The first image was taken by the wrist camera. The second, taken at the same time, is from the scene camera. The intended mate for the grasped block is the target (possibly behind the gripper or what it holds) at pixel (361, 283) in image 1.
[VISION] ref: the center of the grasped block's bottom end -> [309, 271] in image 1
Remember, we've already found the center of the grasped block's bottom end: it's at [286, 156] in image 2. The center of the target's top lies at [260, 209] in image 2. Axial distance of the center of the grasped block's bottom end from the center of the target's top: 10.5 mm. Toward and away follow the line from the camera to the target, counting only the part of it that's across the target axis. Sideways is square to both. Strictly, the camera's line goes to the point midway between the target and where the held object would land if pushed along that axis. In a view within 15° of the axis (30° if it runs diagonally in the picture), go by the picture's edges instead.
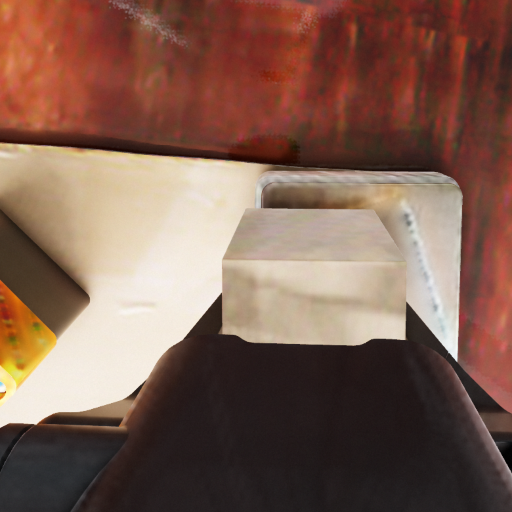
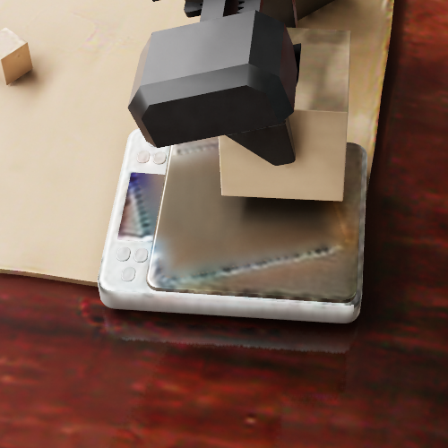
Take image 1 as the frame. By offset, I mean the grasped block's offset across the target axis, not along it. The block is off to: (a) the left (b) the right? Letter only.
a
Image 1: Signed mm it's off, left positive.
21.4 mm
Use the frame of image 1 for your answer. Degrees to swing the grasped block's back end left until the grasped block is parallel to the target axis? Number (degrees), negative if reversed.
-4
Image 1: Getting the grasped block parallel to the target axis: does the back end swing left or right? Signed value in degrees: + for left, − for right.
-4
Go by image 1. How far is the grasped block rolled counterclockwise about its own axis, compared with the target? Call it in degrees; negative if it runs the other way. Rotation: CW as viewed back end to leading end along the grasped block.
1
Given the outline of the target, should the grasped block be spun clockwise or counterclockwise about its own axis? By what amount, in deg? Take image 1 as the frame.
Clockwise, 1°
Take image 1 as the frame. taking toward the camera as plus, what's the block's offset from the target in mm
+20.1 mm
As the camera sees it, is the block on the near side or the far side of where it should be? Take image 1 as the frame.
the near side
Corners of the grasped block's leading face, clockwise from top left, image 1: [245, 207], [374, 209], [372, 334], [245, 331]
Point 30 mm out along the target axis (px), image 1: [377, 314]
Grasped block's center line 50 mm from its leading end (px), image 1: [312, 332]
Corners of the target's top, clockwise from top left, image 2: [172, 127], [363, 141], [357, 300], [143, 286]
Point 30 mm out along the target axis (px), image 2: [260, 171]
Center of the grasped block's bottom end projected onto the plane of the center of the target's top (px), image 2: [285, 169]
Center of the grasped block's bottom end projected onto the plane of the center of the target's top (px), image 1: [306, 262]
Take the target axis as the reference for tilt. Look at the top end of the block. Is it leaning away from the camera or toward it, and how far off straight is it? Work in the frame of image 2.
Away from the camera, 4 degrees
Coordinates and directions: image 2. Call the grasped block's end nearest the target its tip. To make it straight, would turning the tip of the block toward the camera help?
No
